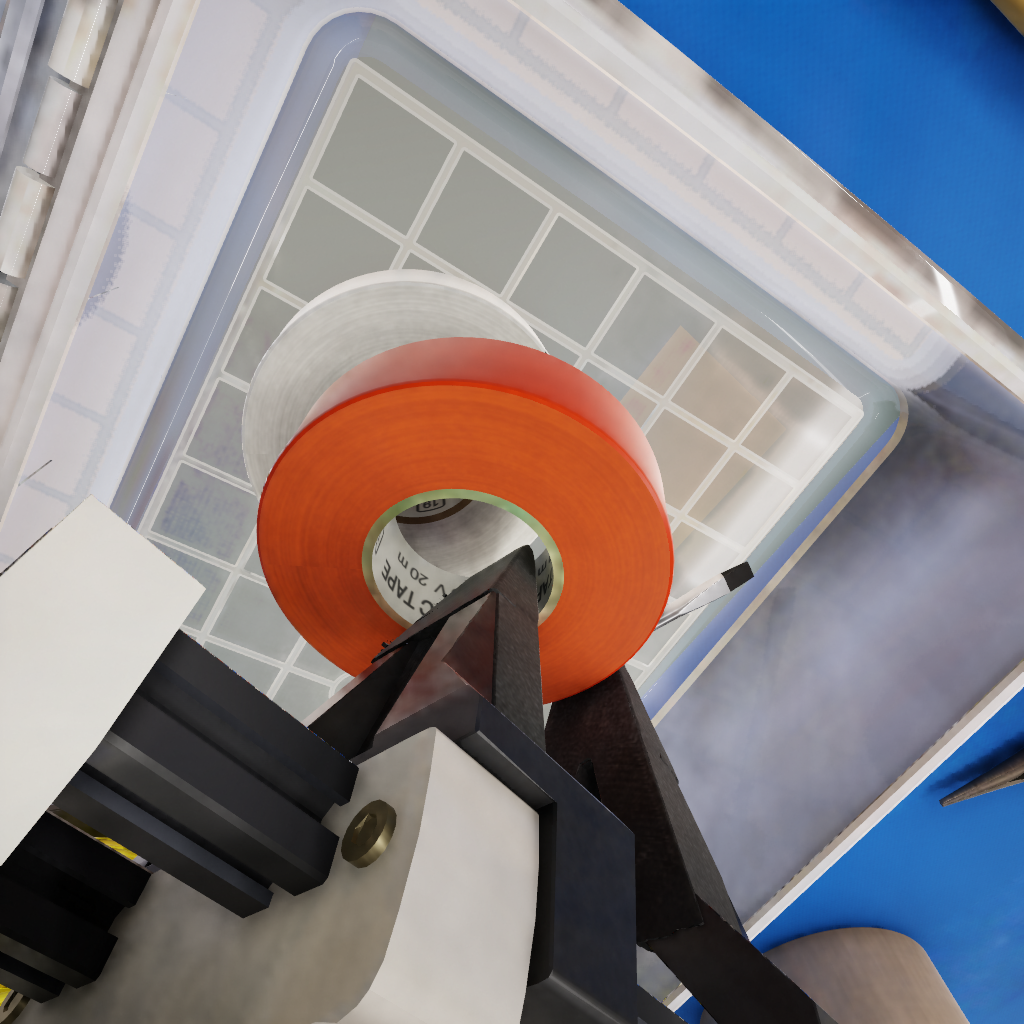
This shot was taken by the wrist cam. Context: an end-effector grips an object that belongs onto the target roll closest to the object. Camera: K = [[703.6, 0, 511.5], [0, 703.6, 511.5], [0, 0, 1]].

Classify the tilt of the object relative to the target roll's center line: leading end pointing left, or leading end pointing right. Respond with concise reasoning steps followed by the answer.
Leading end at [474, 515]
10 mm back along its center line: [468, 545]
If it were straight, that would be at [478, 539]
The difference has a component of 10.5 px left
At about 5.33 px/mm, that's 10.5 / 5.33 = 2.0 mm
Its back end leans asin(2.0 / 10) = 12° that way, so its leading end points right
=> right

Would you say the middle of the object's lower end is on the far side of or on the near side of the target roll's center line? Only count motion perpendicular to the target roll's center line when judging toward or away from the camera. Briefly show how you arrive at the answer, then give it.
Leading end at [474, 515], target roll at [414, 453]
Gap along the axis ≈ 21.9 mm
Pushed straight on, it lands at [467, 471]
Its miss has a component of 22.4 px to the far side
Scale that way ≈ 4.11 px/mm
Offset = 22.4 / 4.11 = 5.5 mm
=> far side

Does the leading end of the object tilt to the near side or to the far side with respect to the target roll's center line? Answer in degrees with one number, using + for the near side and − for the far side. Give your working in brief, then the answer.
If it were straight, the object would be seen about 27° from end-on
It's seen about 35° from end-on
Its back end leans 35 - 27 = 8° to the far side, so its leading end points to the near side
=> 8
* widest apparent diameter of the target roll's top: 337 px
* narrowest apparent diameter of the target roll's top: 309 px
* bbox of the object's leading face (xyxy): [290, 336, 663, 647]
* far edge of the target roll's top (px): [428, 593]
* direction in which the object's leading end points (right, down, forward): [0.07, -0.56, 0.82]
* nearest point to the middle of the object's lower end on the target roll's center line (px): [413, 495]
